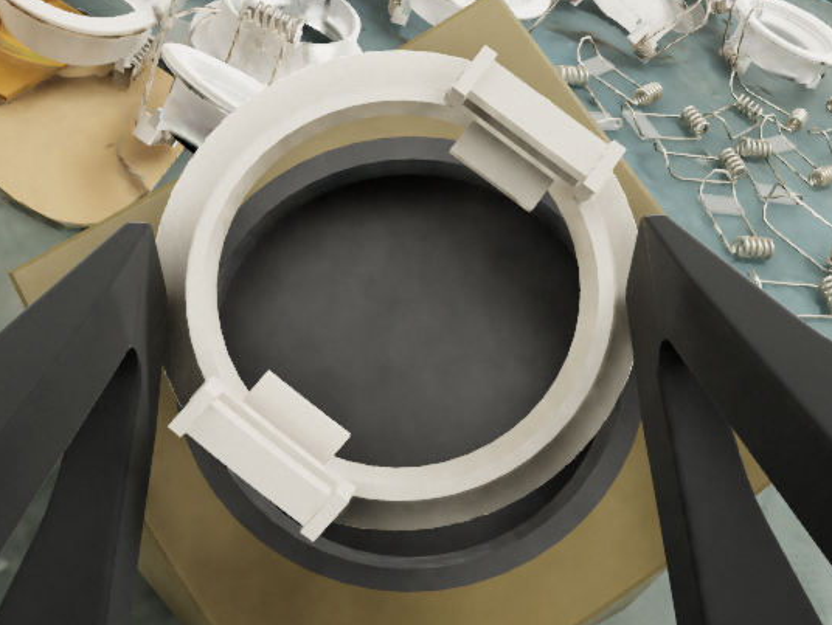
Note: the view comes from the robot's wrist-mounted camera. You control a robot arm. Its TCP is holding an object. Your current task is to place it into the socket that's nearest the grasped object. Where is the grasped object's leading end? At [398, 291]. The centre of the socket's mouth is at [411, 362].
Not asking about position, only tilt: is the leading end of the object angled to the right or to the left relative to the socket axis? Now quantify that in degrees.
Left, 1.2°
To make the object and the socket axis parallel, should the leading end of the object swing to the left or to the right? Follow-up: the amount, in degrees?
Right, 1.2°
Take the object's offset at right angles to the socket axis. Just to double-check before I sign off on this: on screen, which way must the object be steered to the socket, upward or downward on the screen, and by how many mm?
Downward, 8.5 mm
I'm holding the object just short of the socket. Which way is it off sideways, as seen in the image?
Left.
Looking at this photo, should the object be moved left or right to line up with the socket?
It should be moved right.
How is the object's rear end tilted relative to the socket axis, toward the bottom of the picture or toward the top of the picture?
Down
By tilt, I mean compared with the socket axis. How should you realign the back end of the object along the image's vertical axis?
Tilt it up
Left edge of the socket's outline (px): [196, 356]
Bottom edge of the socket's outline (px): [411, 569]
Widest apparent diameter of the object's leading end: 491 px
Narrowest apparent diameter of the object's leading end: 473 px
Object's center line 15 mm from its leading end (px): [400, 293]
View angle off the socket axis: 1.6°
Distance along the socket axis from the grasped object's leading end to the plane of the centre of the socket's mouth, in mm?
Unclear from nearly end-on: about 18 to 34 mm. A side view would settle it.
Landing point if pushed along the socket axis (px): [399, 306]
